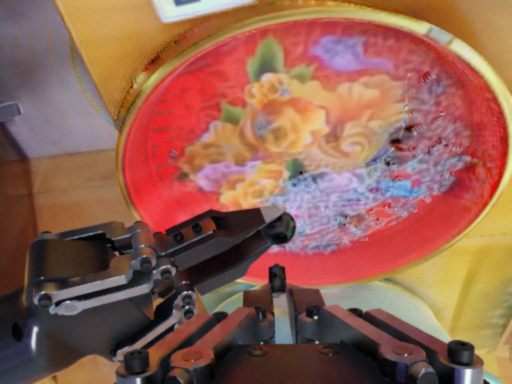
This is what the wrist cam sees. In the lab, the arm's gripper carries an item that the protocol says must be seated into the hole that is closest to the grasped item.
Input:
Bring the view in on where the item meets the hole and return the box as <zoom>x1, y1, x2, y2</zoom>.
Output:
<zoom>230, 220, 340, 330</zoom>
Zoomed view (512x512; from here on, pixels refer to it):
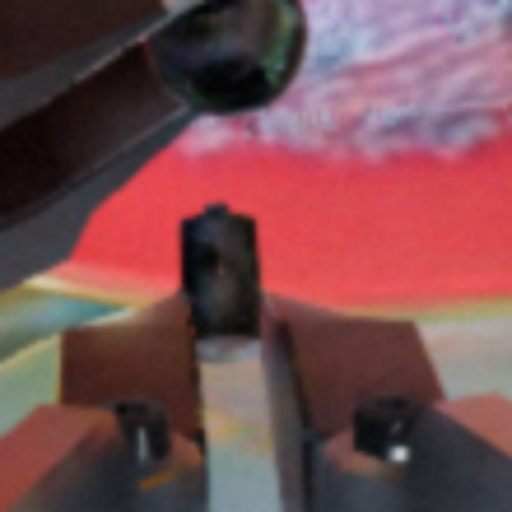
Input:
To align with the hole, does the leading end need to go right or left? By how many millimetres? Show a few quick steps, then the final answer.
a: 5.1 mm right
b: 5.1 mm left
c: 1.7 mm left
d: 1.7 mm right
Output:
Leading end at (216, 205), hole at (228, 85)
Gap along the axis ≈ 15.6 mm
Pushed straight in, it lands at (213, 84)
Its miss has a component of 15.4 px left
Scale that way ≈ 9.21 px/mm
Offset = 15.4 / 9.21 = 1.7 mm
Answer: d
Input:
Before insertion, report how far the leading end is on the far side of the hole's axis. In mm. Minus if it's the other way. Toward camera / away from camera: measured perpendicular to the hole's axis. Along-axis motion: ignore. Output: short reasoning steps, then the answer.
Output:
Leading end at (216, 205), hole at (228, 85)
Gap along the axis ≈ 15.6 mm
Pushed straight in, it lands at (213, 84)
Its miss has a component of 1.3 px towards the camera
Scale that way ≈ 5.44 px/mm
Offset = 1.3 / 5.44 = 0.2 mm
Answer: -0.2
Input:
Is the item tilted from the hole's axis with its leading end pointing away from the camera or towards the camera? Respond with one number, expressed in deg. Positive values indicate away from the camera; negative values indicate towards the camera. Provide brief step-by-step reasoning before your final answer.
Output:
If it were straight, the item would be seen about 57° from end-on
It's seen about 70° from end-on
Its tail end leans 70 - 57 = 13° away from the camera, so its leading end points towards the camera
Answer: -13
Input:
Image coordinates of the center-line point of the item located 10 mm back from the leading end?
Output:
(221, 299)
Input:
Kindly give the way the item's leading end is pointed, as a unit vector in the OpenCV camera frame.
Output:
[-0.03, -0.88, 0.48]
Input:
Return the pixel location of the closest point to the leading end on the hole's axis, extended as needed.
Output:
(233, 206)
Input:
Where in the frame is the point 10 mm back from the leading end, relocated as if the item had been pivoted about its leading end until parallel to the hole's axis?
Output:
(219, 289)
